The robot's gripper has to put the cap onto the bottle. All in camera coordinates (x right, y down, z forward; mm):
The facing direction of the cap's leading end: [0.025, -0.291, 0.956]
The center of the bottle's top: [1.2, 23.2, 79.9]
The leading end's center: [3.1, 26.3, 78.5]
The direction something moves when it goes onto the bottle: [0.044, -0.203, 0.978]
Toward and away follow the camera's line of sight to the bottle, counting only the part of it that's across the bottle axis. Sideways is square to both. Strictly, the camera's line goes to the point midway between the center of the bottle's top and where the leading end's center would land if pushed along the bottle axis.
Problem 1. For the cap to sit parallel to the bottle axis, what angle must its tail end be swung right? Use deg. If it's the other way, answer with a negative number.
-1
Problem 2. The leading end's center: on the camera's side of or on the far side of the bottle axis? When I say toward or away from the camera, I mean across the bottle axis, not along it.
far side
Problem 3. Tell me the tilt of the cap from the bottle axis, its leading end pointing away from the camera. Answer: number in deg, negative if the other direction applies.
-5
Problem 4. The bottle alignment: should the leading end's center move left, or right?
left
